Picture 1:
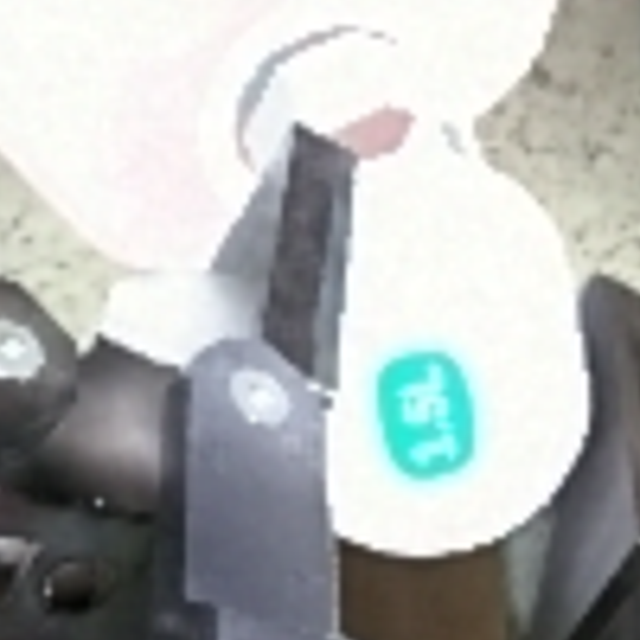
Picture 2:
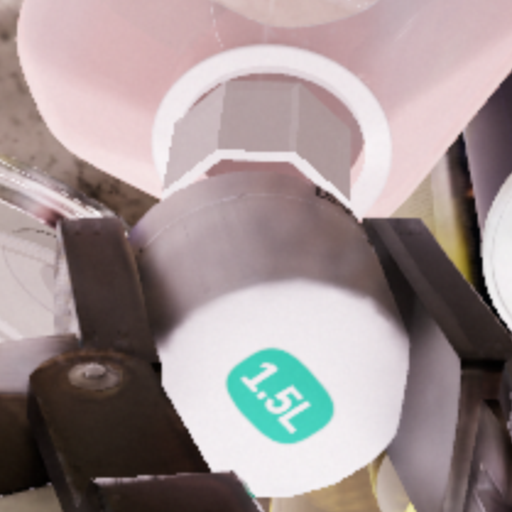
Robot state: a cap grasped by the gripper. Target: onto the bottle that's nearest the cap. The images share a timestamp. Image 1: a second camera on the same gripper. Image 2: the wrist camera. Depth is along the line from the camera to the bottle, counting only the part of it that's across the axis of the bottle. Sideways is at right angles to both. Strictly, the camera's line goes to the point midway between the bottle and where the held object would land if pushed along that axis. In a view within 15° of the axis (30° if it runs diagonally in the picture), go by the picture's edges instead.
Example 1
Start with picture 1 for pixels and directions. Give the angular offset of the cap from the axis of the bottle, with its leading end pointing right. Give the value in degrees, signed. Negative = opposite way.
11.8
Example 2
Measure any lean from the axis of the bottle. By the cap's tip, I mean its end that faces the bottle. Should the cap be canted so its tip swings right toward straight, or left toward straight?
Left
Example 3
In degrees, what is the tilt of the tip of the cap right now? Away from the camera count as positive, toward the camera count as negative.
+7.7°
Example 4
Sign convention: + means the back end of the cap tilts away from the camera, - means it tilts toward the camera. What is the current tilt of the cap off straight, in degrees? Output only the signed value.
-7.7
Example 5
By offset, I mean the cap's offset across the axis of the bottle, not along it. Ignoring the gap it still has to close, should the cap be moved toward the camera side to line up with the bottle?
Yes
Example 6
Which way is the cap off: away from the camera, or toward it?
away
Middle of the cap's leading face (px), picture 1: (416, 292)
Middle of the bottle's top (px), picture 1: (384, 196)
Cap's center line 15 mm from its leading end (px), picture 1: (422, 375)
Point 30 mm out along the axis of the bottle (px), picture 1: (464, 347)
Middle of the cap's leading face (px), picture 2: (242, 283)
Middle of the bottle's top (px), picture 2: (253, 228)
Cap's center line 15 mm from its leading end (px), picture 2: (266, 356)
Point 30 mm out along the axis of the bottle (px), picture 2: (239, 380)
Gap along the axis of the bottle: 15.5 mm
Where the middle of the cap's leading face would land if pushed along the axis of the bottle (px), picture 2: (249, 211)
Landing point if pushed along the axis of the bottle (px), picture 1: (379, 219)
